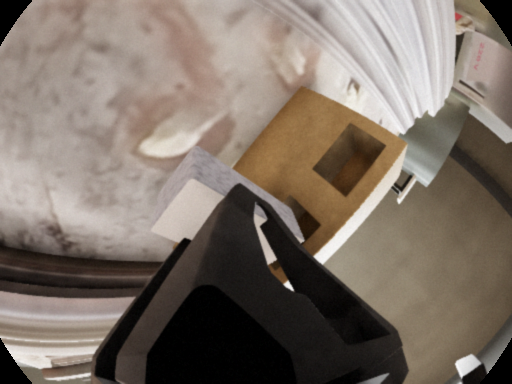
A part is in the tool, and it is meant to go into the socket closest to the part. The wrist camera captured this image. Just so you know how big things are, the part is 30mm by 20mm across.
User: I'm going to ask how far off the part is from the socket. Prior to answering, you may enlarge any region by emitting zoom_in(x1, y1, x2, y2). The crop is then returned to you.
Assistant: zoom_in(130, 90, 380, 340)
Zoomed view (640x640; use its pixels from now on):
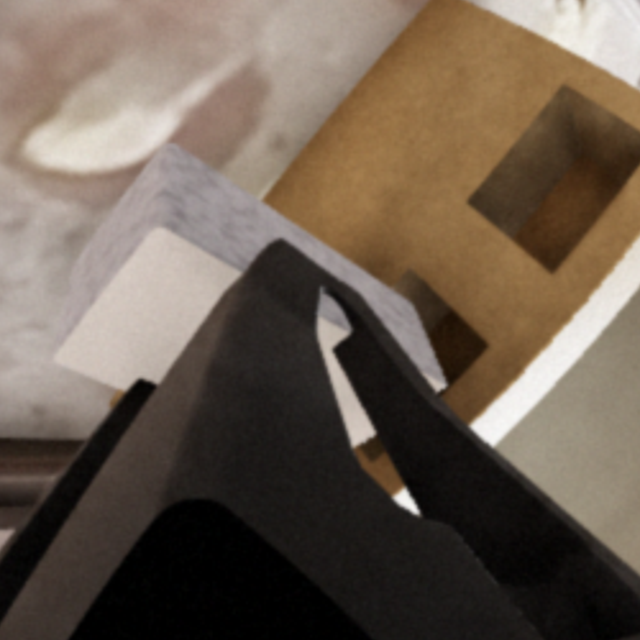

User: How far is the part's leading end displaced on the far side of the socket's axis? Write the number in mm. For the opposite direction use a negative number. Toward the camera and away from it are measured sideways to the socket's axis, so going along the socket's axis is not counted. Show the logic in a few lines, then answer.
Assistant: Leading end at (373, 385), socket at (392, 365)
Gap along the axis ≈ 5.2 mm
Pushed straight in, it lands at (385, 386)
Its miss has a component of 3.7 px away from the camera
Scale that way ≈ 4.38 px/mm
Offset = 3.7 / 4.38 = 0.8 mm
So: +0.8

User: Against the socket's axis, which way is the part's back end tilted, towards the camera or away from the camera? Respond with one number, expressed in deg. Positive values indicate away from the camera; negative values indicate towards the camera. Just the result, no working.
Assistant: +16

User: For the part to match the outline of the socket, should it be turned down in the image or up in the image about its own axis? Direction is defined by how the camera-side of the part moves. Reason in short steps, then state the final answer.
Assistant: Across its leading end, its midline runs from (321, 422) to (432, 342)
Matched to the socket, that would run from (325, 435) to (425, 331)
So it's rolled about 13° down in the image
So: Up

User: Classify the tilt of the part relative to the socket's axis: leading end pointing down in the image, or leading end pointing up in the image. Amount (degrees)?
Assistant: Down, 13°

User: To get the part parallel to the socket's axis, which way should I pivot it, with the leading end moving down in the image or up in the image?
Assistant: Up

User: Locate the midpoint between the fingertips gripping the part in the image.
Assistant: (259, 292)

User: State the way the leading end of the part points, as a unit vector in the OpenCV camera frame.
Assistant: [0.70, 0.45, 0.56]

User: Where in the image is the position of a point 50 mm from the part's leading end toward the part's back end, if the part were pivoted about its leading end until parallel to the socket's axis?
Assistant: (181, 362)
